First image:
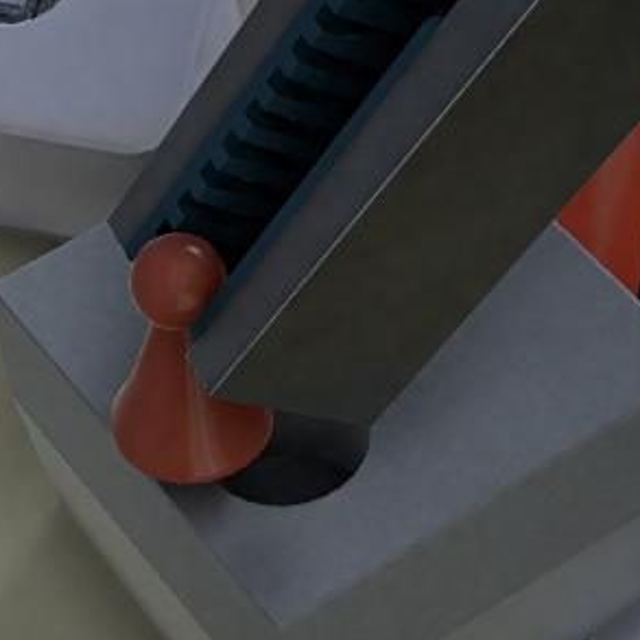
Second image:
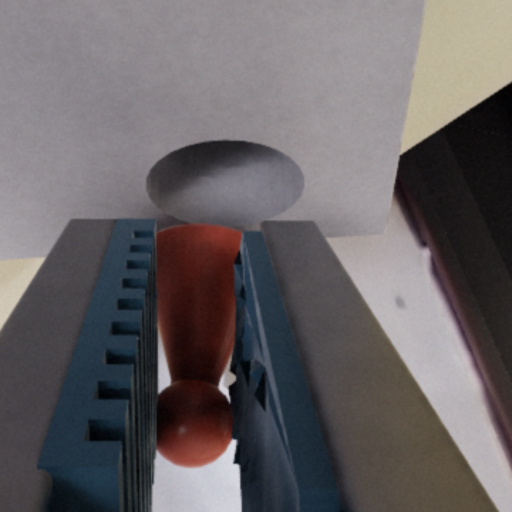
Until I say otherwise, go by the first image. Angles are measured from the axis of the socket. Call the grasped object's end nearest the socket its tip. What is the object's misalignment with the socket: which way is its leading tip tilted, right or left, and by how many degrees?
Left, 2 degrees
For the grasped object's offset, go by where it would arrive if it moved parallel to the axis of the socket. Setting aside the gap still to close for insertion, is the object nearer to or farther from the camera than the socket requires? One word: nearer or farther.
nearer
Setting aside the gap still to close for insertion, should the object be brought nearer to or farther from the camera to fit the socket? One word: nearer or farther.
farther
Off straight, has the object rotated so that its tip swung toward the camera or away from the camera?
Toward the camera
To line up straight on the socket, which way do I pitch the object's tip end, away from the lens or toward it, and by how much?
Away from the lens, 5°
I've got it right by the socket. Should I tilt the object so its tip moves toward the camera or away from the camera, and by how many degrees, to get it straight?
Tip away from the camera, 5°
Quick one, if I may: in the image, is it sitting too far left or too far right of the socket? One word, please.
left
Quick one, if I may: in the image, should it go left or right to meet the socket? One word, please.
right
